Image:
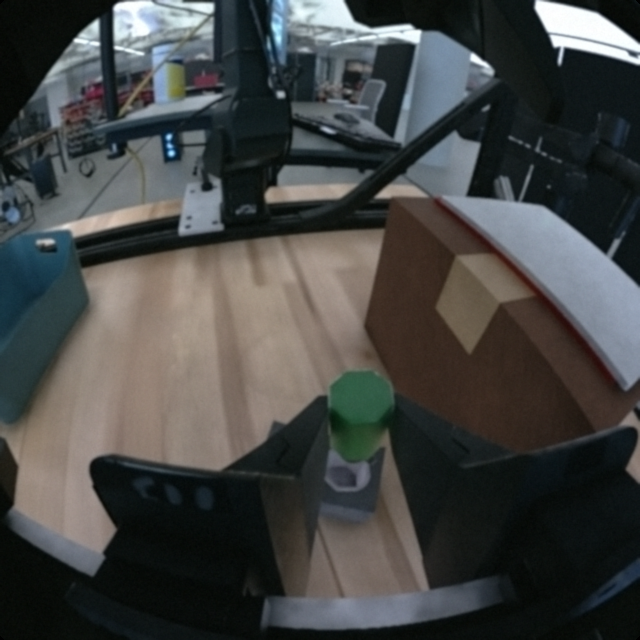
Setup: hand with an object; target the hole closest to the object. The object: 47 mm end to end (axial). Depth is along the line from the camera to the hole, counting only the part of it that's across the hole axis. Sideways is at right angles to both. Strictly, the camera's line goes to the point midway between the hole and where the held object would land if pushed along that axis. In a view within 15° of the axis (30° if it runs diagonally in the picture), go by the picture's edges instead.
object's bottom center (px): (353, 450)
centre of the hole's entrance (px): (346, 468)
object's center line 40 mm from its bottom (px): (359, 405)
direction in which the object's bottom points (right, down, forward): [0.04, 0.71, 0.70]
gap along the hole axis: 31.3 mm
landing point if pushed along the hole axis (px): (344, 471)
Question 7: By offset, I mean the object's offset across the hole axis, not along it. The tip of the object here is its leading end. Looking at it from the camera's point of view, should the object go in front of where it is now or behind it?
behind
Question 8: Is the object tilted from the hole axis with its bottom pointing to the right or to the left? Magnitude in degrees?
right, 6 degrees
